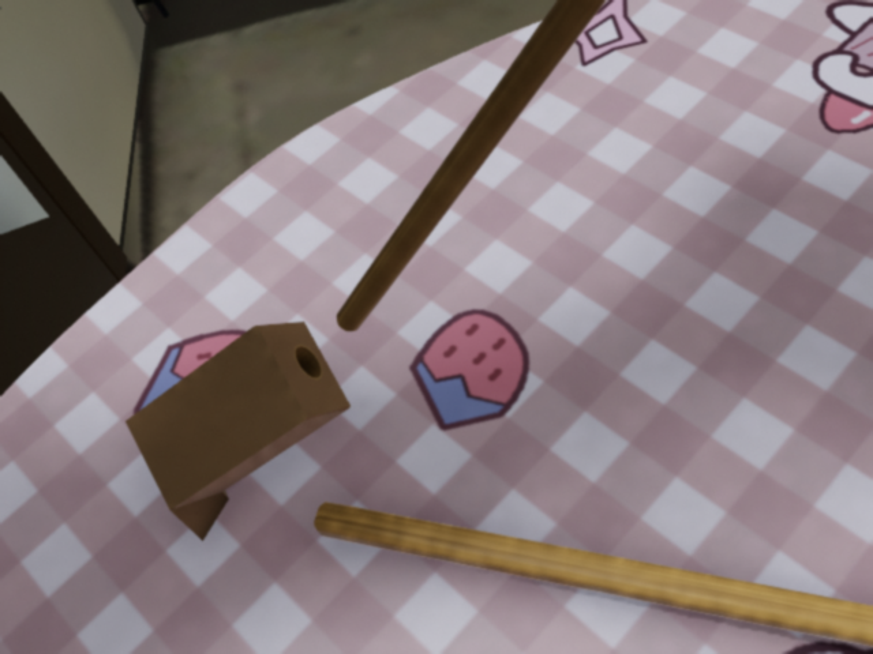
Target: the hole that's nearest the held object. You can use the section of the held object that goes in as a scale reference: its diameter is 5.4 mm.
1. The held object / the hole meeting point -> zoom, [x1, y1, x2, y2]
[130, 150, 430, 450]
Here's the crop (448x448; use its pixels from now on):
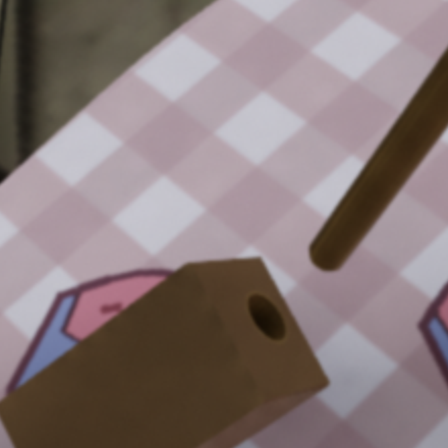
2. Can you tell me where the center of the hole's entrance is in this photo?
(267, 317)
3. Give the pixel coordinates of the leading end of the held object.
(321, 261)
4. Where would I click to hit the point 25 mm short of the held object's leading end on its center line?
(423, 121)
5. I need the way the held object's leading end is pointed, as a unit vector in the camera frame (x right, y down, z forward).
[-0.54, 0.68, 0.50]
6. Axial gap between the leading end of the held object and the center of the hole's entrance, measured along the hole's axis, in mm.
15 mm
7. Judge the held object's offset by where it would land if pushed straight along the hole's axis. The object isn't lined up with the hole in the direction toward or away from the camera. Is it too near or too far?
Too near
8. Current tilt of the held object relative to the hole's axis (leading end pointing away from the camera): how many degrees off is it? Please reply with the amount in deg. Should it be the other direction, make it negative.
+9
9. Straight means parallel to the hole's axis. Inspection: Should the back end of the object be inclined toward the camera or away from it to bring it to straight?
The back end should be inclined 9° away from the camera.
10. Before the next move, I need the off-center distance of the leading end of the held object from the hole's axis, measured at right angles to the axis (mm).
7 mm
